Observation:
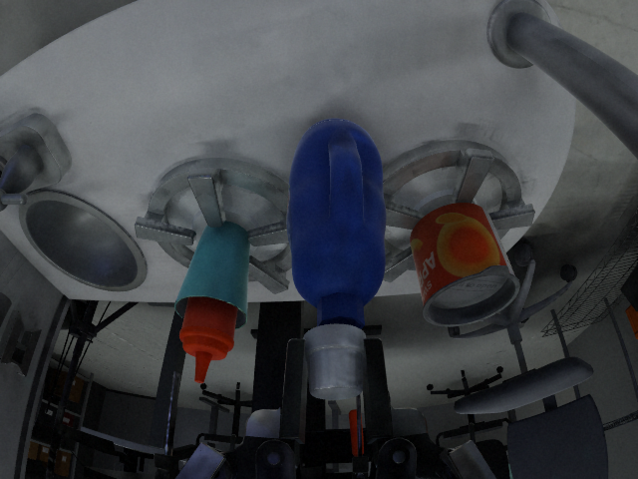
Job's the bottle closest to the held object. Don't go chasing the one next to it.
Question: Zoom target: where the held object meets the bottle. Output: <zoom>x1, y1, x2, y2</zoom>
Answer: <zoom>250, 310, 380, 440</zoom>
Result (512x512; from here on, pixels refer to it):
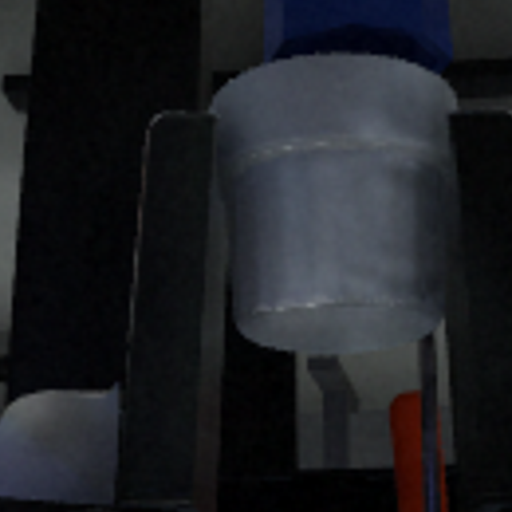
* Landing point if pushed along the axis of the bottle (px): [331, 57]
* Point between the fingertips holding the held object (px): [335, 155]
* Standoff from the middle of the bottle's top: 5.6 mm

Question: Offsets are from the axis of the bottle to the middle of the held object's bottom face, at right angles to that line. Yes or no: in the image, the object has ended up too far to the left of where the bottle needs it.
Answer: Yes

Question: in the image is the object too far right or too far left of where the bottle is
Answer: too far left
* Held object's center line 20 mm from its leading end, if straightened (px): [337, 298]

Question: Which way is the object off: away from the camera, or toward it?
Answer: toward
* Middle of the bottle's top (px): [358, 67]

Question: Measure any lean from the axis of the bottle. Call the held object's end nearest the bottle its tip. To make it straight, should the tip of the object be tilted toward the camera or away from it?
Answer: The tip should be tilted 3° toward the camera.

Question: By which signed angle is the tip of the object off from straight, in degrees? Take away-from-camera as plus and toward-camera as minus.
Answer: +3°
